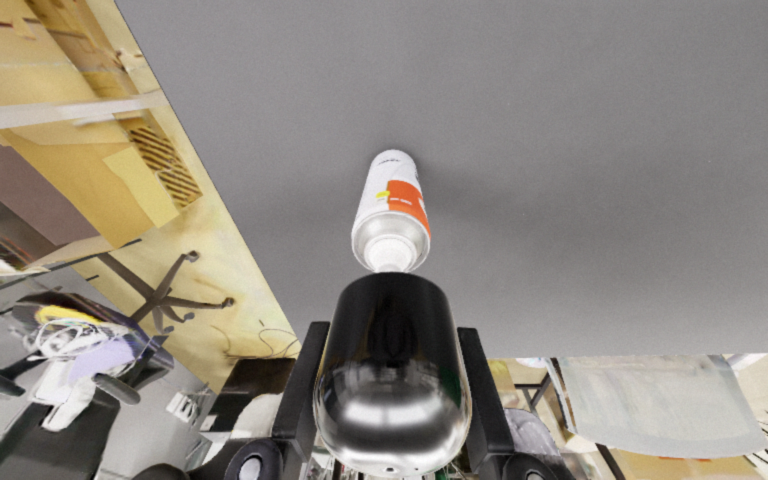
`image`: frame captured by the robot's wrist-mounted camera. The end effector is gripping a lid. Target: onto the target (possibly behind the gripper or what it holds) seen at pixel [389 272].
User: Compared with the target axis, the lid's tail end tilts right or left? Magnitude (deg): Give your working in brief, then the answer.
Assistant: Leading end at (392, 313)
50 mm back along its center line: (390, 458)
If it were straight, that would be at (391, 458)
The difference has a component of 0.9 px left
At about 3.5 px/mm, that's 0.9 / 3.5 = 0.3 mm
Its tail end leans asin(0.3 / 50) = 0° that way
=> 0°
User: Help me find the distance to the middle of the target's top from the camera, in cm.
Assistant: 13.1 cm
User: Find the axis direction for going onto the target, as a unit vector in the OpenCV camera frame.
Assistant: [0.04, -0.57, 0.82]
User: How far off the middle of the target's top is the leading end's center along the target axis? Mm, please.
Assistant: 26.9 mm
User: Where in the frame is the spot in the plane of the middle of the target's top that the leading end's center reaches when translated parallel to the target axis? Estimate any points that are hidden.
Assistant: (393, 273)
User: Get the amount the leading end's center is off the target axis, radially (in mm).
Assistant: 2.2
